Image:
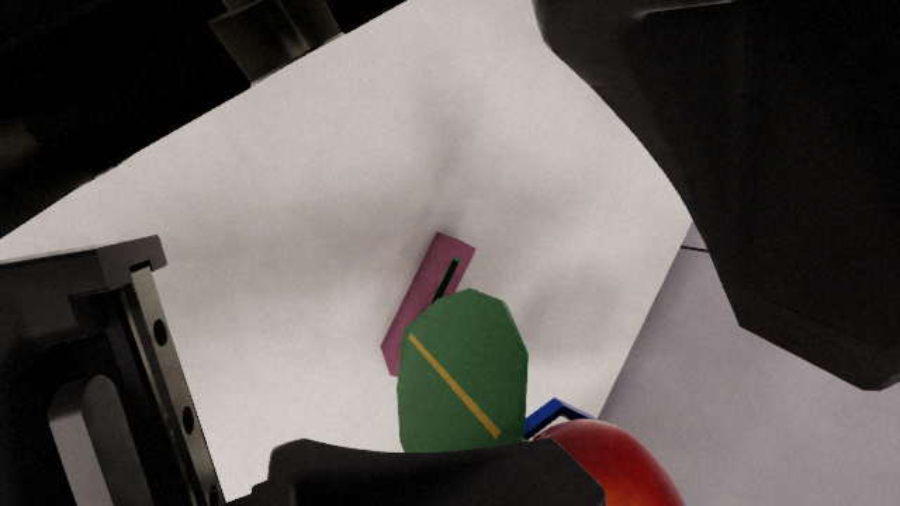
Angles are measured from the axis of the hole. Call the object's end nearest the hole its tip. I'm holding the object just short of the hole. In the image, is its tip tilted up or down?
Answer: Down
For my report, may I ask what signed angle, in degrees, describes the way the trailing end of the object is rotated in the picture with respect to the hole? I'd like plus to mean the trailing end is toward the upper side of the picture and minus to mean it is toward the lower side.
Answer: +2°
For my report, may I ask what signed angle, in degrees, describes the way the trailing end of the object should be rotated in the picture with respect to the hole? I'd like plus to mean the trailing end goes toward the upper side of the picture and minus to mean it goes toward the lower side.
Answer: -2°
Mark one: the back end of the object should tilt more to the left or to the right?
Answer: left
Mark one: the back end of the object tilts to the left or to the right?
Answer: right
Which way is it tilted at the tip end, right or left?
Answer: left
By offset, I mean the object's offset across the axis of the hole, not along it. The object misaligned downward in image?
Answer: Yes
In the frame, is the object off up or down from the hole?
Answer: down
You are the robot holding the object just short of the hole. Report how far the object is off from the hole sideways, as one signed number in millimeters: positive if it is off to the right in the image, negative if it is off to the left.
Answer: -18.2 mm
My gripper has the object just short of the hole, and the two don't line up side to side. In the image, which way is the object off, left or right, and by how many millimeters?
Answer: Left, 18.2 mm
